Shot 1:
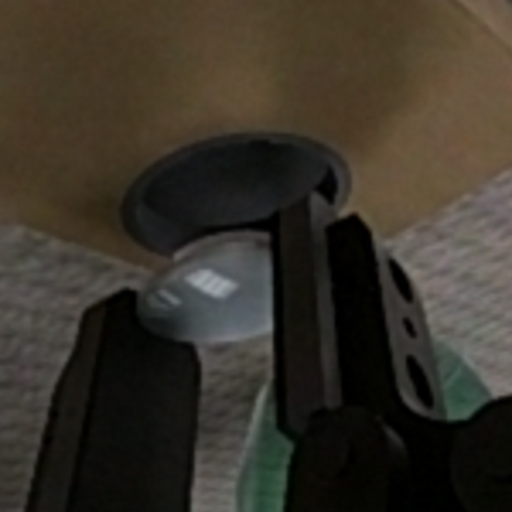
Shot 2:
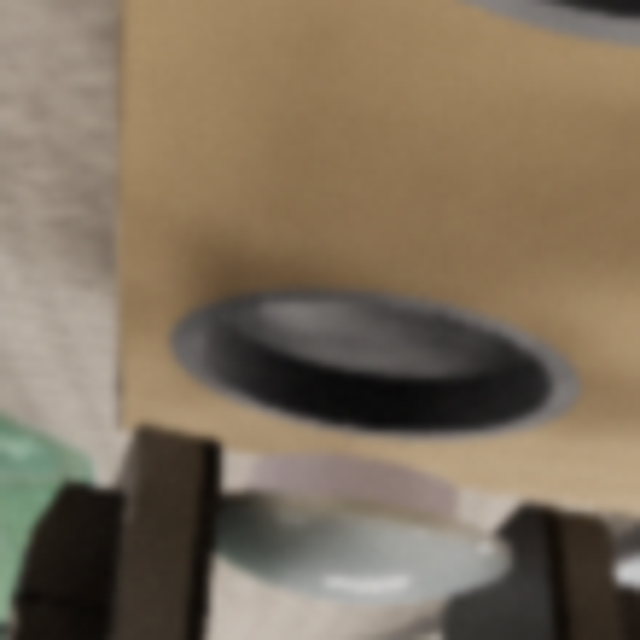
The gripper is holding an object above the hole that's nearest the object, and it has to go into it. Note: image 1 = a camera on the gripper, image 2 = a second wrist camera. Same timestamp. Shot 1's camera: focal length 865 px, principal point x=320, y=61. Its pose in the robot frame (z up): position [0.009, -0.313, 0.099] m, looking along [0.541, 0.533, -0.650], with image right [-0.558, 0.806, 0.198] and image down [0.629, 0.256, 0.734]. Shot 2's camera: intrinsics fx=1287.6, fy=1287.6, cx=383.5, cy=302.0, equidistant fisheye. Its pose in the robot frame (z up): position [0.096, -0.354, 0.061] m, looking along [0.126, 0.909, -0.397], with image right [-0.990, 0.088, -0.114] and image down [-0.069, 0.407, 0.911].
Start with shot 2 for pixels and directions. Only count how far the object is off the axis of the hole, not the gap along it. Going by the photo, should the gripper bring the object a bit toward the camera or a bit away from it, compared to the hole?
A bit away from the camera, 4 mm.

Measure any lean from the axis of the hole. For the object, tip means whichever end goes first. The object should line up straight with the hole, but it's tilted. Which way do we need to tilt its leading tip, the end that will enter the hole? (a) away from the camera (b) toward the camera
a
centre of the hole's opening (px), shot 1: x=239, y=203
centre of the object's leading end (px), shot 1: x=228, y=262
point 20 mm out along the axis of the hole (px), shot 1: x=256, y=312
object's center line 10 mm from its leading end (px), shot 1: x=238, y=321
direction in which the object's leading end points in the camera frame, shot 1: [-0.22, -0.75, 0.63]
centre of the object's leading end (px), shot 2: x=353, y=483
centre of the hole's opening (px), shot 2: x=373, y=375
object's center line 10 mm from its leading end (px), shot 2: x=338, y=592
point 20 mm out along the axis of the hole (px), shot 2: x=347, y=580
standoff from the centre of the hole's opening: 1.2 cm
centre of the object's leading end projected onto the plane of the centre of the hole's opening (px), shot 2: x=369, y=360
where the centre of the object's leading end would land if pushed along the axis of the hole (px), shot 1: x=219, y=199

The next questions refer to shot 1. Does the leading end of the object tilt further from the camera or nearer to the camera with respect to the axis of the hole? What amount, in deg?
nearer, 1.7°
